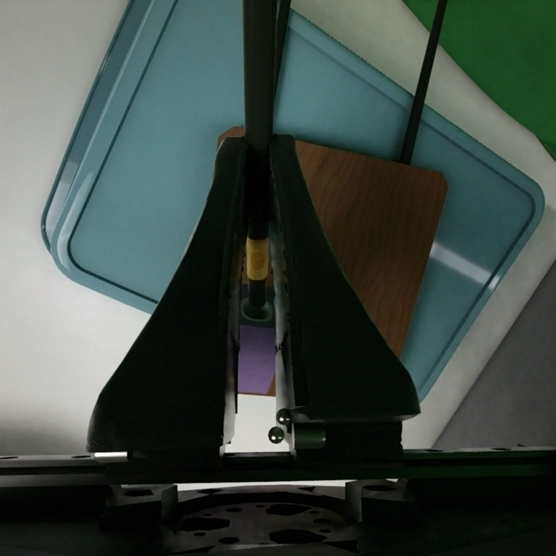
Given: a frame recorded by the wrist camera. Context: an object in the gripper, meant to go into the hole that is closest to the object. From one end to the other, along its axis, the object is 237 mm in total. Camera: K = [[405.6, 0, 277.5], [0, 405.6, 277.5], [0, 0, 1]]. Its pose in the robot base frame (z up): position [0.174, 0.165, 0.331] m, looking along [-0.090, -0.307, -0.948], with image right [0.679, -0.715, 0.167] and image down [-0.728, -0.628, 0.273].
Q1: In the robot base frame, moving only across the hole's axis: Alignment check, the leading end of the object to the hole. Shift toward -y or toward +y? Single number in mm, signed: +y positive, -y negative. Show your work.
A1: Move to the right ≈ 0.7 mm, along [0.43, -0.88, 0.21]
Move further from the camera ≈ -1.5 mm, along [0.48, 0.03, -0.87]
y: 0.7 × -0.88 + -1.5 × 0.03 = -0.7 mm
=> -0.7
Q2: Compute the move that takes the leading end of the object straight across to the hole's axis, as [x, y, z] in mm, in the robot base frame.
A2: [-0.4, -0.7, 1.4]
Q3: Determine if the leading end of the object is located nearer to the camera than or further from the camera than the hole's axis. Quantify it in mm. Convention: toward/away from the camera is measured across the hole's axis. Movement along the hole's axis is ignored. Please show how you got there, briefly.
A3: Leading end at (257, 301), hole at (256, 309)
Gap along the axis ≈ 2.7 mm
Pushed straight in, it lands at (255, 306)
Its miss has a component of 2.6 px further from the camera
Scale that way ≈ 1.81 px/mm
Offset = 2.6 / 1.81 = 1.4 mm
=> further, 1.4 mm
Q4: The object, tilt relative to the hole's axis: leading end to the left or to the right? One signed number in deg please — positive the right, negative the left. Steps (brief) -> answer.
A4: Leading end at (257, 301)
50 mm back along its center line: (258, 199)
If it were straight, that would be at (291, 186)
The difference has a component of 27.5 px to the left
At about 3.39 px/mm, that's 27.5 / 3.39 = 8.1 mm
Its back end leans asin(8.1 / 50) = 9° that way, so its leading end points to the right
=> 9
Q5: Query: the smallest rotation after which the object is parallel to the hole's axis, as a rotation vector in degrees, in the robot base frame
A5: [-1, 11, -11]
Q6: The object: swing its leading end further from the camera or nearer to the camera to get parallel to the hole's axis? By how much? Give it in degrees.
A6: nearer, 13°
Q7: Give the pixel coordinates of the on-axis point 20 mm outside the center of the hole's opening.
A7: (268, 270)
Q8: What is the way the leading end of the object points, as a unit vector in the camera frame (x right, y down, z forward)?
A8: [-0.05, 0.63, 0.78]
